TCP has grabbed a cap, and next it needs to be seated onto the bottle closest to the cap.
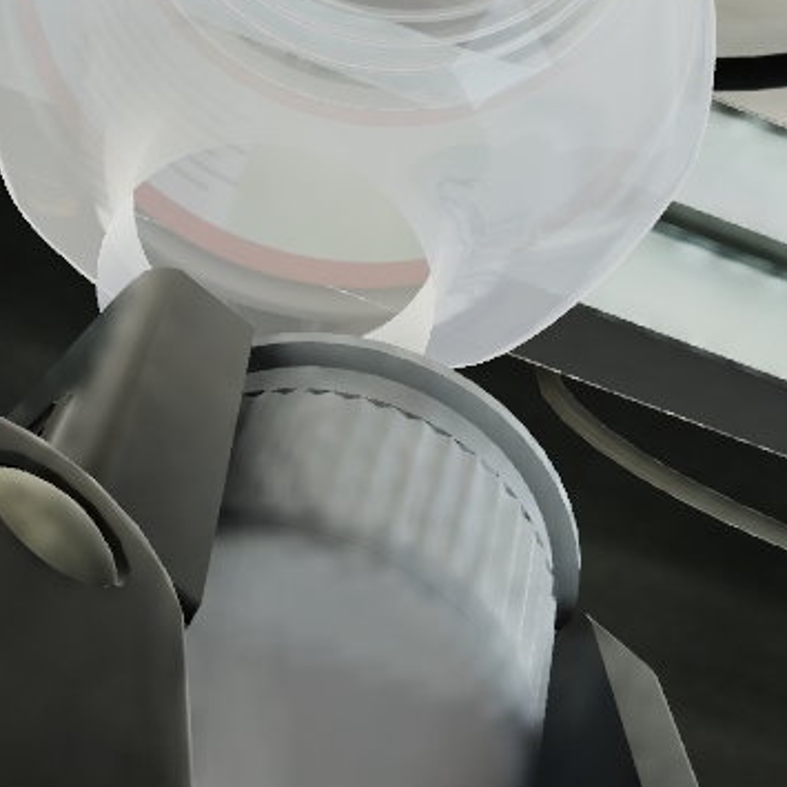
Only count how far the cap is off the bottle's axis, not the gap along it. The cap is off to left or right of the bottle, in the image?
Right

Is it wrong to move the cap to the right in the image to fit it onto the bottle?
Yes

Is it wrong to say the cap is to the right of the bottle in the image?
No

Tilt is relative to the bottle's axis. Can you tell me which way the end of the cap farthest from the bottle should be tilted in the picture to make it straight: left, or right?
Right

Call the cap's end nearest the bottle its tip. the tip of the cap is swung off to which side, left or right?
right

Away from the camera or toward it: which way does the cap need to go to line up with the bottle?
toward

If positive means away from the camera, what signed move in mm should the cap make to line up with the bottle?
-2.8 mm

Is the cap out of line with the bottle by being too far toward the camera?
No
